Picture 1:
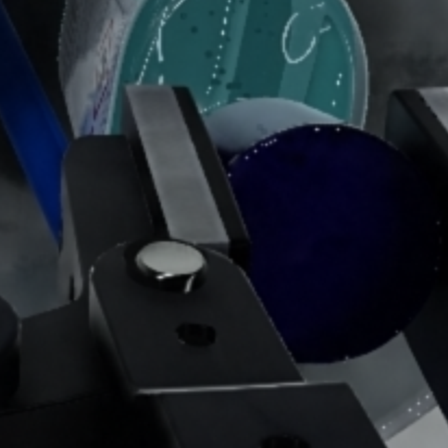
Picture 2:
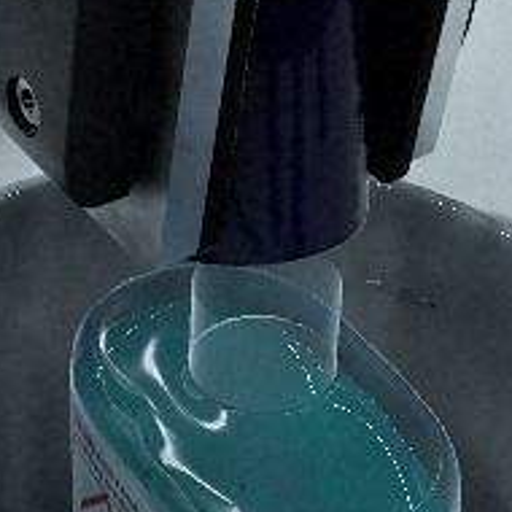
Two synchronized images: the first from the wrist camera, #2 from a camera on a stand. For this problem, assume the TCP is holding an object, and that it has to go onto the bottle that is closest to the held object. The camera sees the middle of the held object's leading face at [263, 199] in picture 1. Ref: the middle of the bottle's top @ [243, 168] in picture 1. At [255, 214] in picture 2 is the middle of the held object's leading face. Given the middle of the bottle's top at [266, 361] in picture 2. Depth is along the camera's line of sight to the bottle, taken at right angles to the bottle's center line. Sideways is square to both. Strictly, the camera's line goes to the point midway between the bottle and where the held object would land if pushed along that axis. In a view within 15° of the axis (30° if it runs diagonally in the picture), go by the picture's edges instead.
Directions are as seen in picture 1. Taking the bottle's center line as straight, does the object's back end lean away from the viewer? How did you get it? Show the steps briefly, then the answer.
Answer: If it were straight, the object would be seen about 21° from end-on
It's seen about 15° from end-on
Its back end leans 21 - 15 = 6° toward the viewer, so its leading end points away from the viewer
Final answer: no
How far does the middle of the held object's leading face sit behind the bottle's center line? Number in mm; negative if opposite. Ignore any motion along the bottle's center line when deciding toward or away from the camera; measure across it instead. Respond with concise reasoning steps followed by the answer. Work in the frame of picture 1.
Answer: Picture 1: leading end at [263, 199], bottle at [243, 168]
Picture 2: leading end at [255, 214], bottle at [266, 361]
Let g be the gap along the axis, d the offset away from picture 1's camera, and s the offset to the right in picture 1
s ≈ 0.2 mm
In picture 1 it looks 4.0 mm out along the axis: 0.34 g + 0.94 d = 4.0
In picture 2 it looks 13.9 mm out along the axis: 0.78 g - 0.18 d + 0.6 s = 13.9
Solving: g = 17.2 mm, d = -2.0 mm
Final answer: -2.0
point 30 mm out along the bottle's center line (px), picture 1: [294, 256]
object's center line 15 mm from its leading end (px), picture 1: [294, 224]
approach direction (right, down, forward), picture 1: [0.01, -0.29, 0.96]
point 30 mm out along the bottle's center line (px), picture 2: [279, 102]
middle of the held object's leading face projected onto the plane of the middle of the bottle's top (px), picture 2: [248, 355]
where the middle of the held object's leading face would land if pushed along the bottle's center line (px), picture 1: [236, 153]
